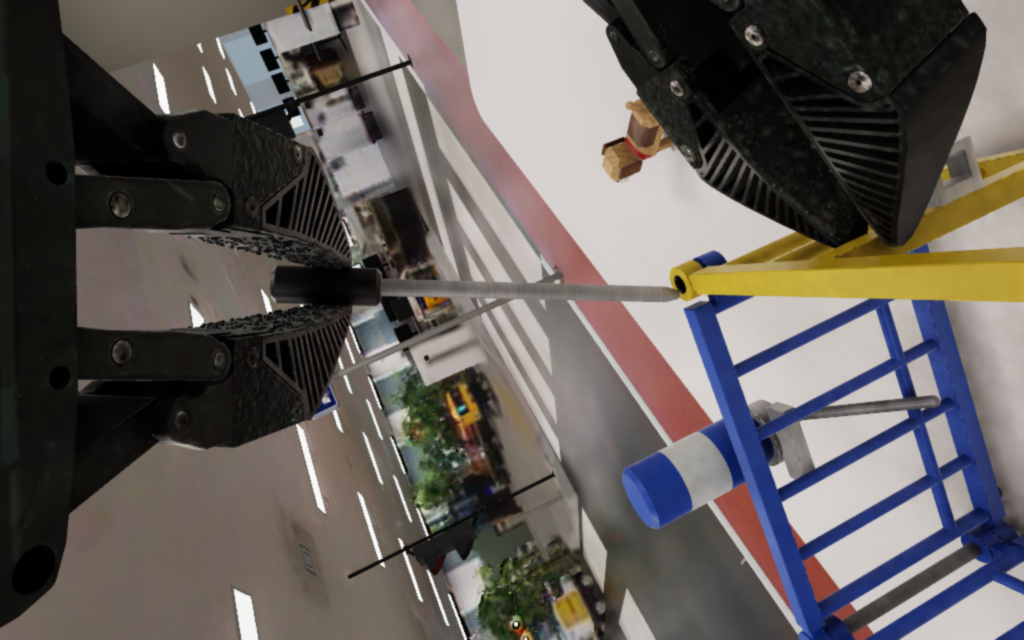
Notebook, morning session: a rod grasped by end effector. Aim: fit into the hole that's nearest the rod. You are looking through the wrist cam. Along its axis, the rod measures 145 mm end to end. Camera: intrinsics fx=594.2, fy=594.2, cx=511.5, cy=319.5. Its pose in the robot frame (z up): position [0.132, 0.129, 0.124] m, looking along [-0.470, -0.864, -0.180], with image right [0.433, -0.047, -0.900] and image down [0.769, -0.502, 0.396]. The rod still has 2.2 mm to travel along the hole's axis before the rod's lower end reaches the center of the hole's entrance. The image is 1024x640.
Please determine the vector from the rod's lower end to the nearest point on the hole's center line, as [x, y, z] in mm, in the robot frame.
[-2.6, 1.9, 0.0]
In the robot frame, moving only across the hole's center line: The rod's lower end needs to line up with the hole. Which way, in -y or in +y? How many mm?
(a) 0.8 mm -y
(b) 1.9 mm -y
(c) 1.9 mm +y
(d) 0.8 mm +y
c
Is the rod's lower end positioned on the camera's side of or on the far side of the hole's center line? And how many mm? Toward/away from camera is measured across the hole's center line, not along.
far side, 0.7 mm
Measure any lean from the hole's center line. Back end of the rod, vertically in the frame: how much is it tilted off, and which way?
24°, up
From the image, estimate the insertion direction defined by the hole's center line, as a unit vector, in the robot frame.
[0.00, 0.00, -1.00]
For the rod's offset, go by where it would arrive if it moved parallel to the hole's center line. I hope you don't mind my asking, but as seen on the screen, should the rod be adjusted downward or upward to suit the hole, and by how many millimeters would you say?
Upward, 3.1 mm
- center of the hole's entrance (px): [680, 284]
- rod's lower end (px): [677, 294]
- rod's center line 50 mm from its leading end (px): [550, 291]
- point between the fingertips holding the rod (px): [333, 286]
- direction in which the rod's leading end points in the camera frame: [0.98, 0.01, 0.20]
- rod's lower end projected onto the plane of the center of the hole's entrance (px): [682, 292]
